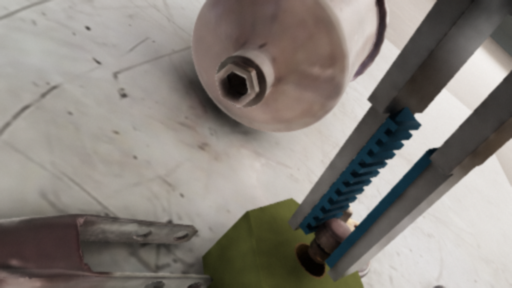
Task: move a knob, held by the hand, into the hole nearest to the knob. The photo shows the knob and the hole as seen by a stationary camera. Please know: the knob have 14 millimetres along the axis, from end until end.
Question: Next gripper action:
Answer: Tilt the knob's tail end 6.3 degrees toward the bottom of the picture and 2.9 degrees away from the viewer, pivoting on its leading end. Move the knob 1.8 mm away from the viewer. Then guide it straight in.
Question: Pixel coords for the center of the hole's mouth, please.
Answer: [311, 259]
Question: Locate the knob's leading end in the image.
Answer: [317, 255]
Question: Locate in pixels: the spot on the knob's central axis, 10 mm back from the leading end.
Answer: [333, 236]
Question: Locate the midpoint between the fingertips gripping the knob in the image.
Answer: [326, 243]
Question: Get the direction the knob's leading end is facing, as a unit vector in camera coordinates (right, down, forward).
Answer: [-0.48, 0.72, 0.50]
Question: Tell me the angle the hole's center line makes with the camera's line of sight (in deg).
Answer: 55.7 degrees
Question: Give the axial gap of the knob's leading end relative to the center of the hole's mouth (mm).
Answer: 4.4 mm
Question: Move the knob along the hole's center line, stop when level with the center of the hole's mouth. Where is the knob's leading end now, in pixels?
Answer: [308, 261]
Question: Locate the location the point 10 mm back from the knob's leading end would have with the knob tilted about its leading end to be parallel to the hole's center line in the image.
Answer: [336, 238]
